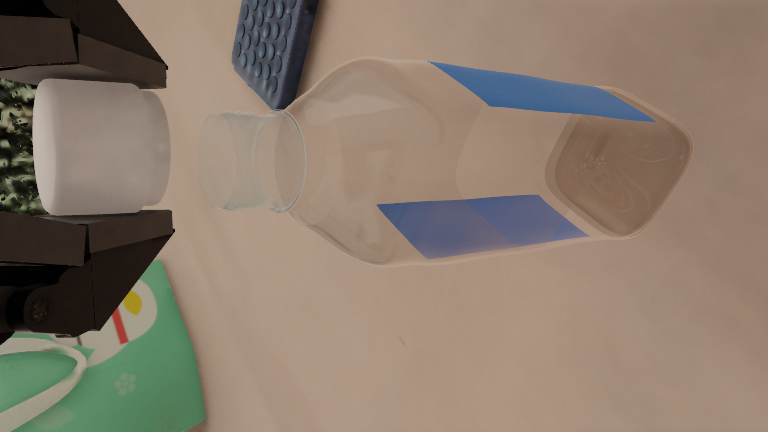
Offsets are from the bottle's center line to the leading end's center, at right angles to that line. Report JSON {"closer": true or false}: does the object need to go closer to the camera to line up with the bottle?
{"closer": true}
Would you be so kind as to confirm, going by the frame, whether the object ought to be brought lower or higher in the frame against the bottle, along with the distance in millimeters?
Lower, 3 mm
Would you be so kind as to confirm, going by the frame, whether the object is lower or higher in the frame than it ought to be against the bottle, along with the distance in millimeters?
Higher, 3 mm
